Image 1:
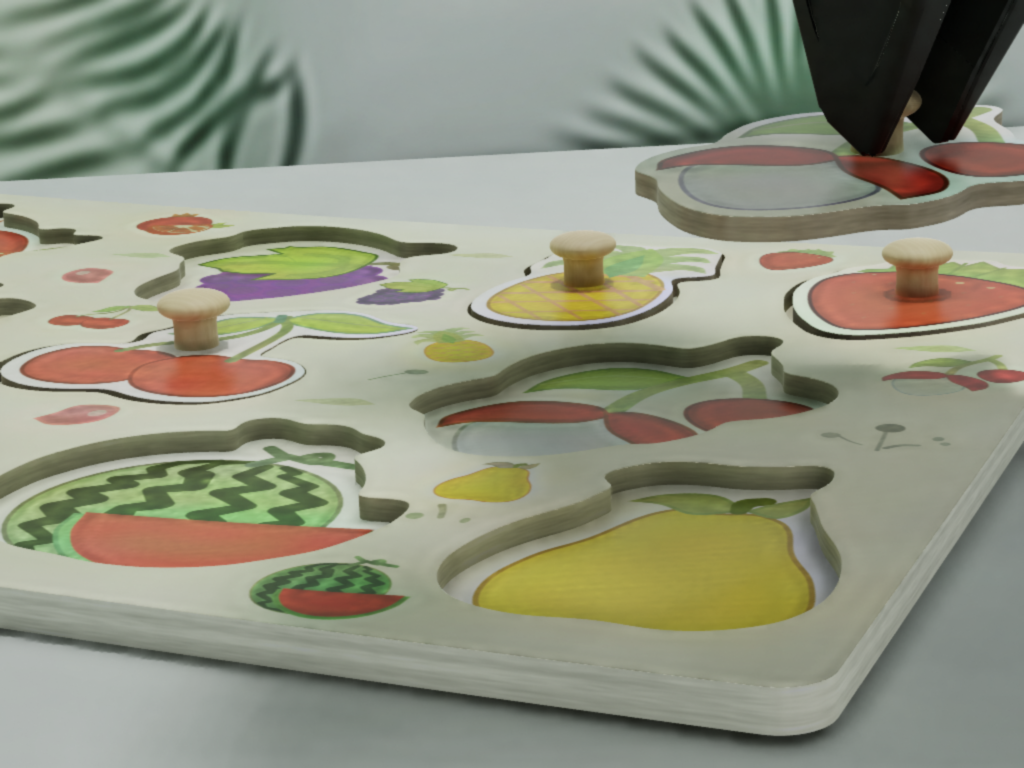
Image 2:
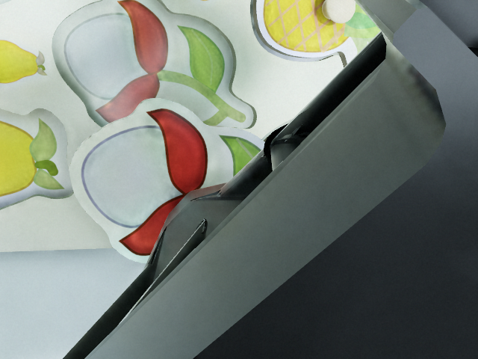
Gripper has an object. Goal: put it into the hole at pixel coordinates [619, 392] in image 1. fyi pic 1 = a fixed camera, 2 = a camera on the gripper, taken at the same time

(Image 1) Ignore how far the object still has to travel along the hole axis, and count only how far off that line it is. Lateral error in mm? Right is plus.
37 mm

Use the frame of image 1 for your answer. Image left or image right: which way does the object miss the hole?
Image right

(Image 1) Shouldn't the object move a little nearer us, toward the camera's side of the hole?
No

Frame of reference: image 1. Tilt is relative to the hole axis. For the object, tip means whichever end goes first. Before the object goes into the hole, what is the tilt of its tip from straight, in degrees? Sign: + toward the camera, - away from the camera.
-4.7°

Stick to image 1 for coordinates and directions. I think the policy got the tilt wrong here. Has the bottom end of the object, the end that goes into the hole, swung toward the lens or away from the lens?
away

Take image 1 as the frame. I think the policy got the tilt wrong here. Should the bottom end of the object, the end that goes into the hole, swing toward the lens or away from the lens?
toward
